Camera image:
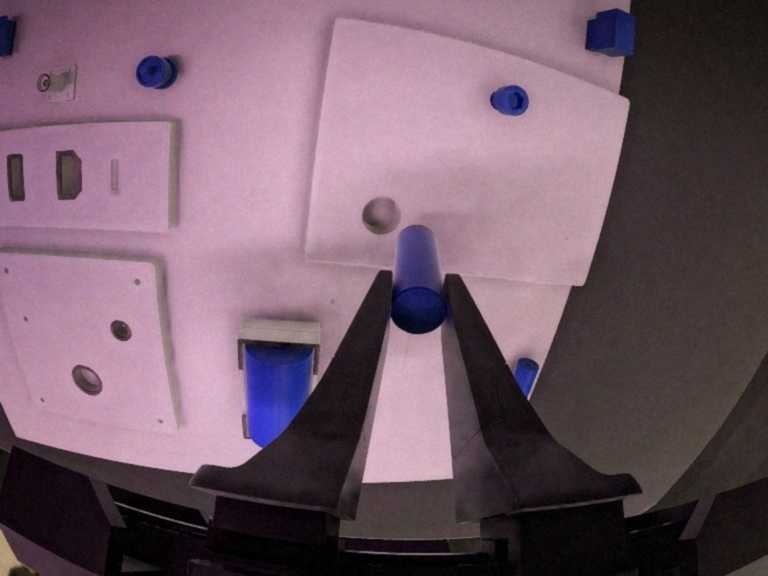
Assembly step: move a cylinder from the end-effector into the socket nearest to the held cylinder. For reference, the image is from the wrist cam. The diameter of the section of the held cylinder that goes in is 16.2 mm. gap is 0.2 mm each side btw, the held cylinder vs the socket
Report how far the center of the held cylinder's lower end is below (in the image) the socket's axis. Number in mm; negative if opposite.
6.6
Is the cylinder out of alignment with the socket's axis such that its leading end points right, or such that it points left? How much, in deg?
12.7° right
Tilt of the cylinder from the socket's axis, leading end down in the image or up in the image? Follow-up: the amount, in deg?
4.7° up
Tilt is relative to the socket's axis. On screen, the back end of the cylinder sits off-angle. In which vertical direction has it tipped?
Down
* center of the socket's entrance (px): (381, 215)
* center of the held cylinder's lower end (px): (416, 243)
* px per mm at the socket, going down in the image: 2.2
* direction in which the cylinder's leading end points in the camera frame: [0.07, -0.49, 0.87]
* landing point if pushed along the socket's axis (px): (406, 229)
